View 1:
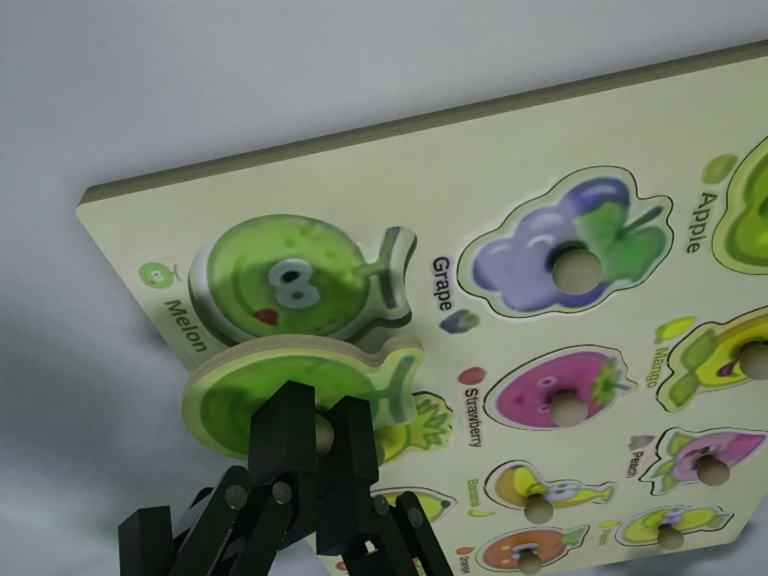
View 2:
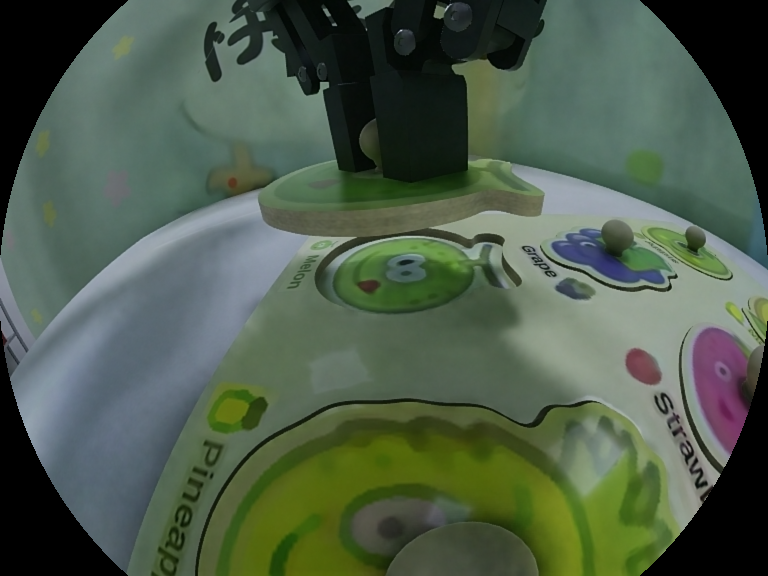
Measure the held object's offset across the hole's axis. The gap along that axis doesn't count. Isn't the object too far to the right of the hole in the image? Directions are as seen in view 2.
No

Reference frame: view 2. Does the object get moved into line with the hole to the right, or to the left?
right

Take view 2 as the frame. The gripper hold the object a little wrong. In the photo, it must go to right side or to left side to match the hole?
Right side

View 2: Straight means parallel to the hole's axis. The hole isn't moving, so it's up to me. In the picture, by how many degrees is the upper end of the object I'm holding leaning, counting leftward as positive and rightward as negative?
-3°

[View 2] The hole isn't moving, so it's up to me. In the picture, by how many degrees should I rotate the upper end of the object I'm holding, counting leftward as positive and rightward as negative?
3°

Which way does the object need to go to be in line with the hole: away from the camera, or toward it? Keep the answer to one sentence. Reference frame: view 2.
It needs to go away from the camera.

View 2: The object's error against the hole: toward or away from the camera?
Toward

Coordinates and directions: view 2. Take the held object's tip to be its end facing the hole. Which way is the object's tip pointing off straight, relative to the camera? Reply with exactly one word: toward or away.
away

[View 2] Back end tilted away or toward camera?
toward
